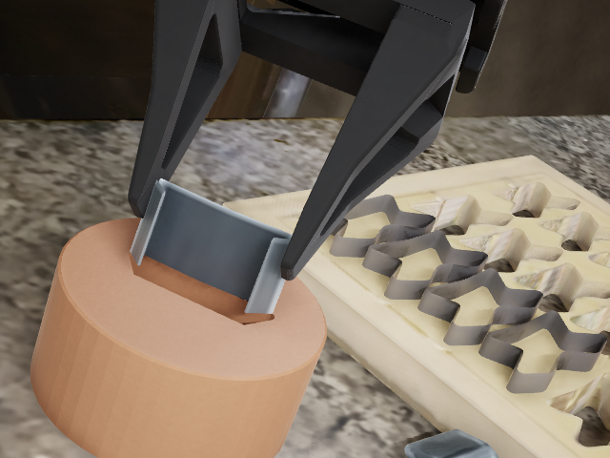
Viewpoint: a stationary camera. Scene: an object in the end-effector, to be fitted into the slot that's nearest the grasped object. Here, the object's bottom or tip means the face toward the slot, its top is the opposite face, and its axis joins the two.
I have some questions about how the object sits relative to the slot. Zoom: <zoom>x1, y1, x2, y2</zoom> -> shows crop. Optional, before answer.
<zoom>30, 130, 330, 430</zoom>
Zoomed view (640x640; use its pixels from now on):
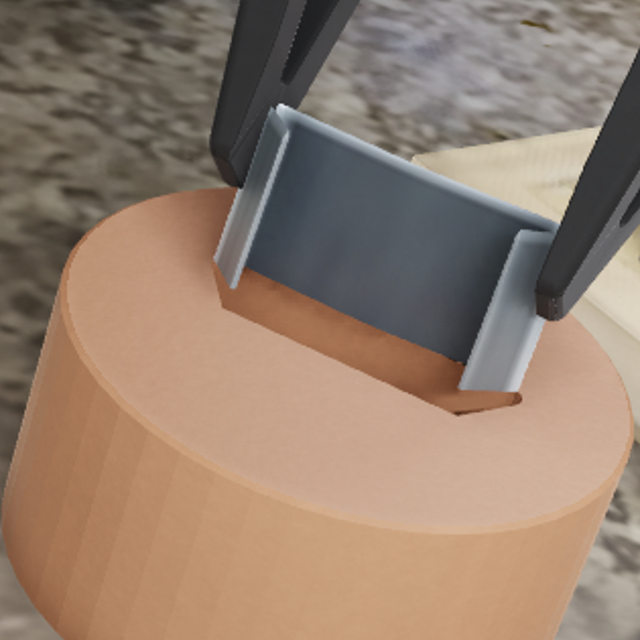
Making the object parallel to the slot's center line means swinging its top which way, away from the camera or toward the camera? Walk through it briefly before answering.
Bottom at (357, 329)
20 mm back along its center line: (406, 197)
If it were straight, that would be at (399, 206)
The difference has a component of 13.7 px away from the camera
At about 3.42 px/mm, that's 13.7 / 3.42 = 4.0 mm
Its top leans asin(4.0 / 20) = 12° that way, so its bottom points toward the camera
Answer: Toward
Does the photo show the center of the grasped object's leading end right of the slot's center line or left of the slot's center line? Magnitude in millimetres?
Left, 0.4 mm
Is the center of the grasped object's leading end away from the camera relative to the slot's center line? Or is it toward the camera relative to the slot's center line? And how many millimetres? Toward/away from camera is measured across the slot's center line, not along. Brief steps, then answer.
Bottom at (357, 329), slot at (356, 342)
Gap along the axis ≈ 3.1 mm
Pushed straight in, it lands at (351, 347)
Its miss has a component of 6.4 px toward the camera
Scale that way ≈ 3.73 px/mm
Offset = 6.4 / 3.73 = 1.7 mm
Answer: Toward, 1.7 mm
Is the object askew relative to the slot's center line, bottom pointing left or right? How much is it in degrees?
Left, 2 deg
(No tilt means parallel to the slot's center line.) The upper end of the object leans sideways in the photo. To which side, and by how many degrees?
Right, 2°
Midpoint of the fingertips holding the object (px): (383, 238)
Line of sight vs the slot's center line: 59 deg
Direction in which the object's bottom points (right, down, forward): [-0.35, 0.90, 0.25]
